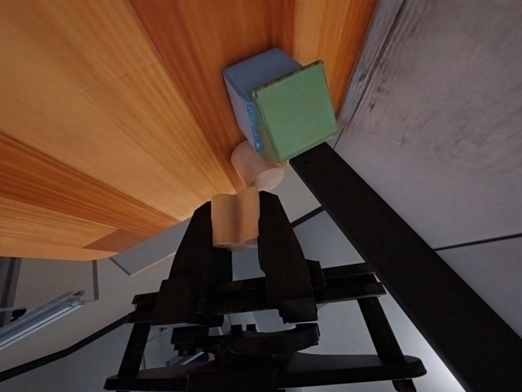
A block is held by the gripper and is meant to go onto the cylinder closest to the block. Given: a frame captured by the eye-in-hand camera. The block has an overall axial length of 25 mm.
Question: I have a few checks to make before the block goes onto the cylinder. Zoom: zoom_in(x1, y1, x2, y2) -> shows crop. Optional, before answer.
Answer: zoom_in(80, 80, 330, 330)
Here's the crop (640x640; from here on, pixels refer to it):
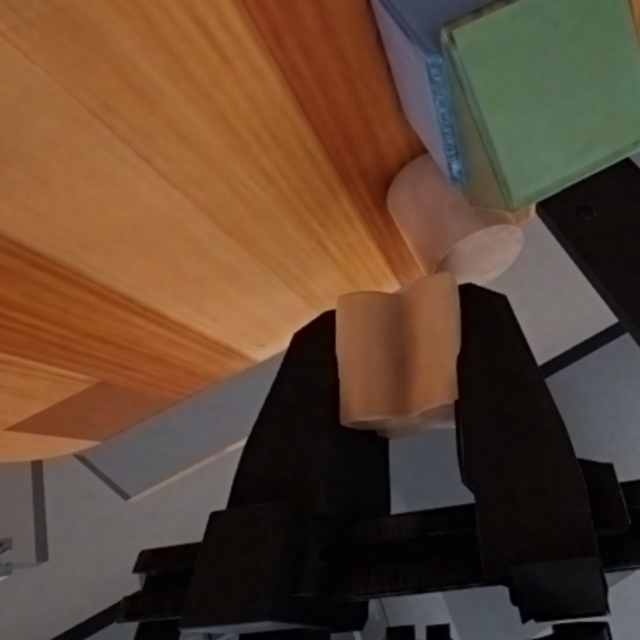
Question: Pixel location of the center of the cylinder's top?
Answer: (478, 263)
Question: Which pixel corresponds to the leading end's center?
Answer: (412, 307)
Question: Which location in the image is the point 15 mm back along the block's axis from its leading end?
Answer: (417, 373)
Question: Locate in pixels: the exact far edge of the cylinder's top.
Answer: (486, 285)
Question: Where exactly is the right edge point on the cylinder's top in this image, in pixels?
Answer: (524, 237)
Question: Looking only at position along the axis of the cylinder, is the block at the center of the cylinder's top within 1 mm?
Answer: no
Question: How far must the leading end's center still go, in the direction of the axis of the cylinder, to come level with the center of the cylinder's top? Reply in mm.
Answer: 11 mm
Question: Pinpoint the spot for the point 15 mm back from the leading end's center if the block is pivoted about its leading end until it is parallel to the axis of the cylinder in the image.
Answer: (442, 364)
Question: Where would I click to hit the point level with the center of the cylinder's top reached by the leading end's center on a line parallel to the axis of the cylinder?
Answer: (393, 270)
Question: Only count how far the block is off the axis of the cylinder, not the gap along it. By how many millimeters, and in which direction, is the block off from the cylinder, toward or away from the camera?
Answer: 18 mm toward the camera
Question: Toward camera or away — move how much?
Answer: 18 mm away from the camera.
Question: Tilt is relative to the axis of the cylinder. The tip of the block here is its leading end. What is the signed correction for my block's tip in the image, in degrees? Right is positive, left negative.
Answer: -20°
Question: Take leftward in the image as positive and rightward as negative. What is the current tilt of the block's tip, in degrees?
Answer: -20°
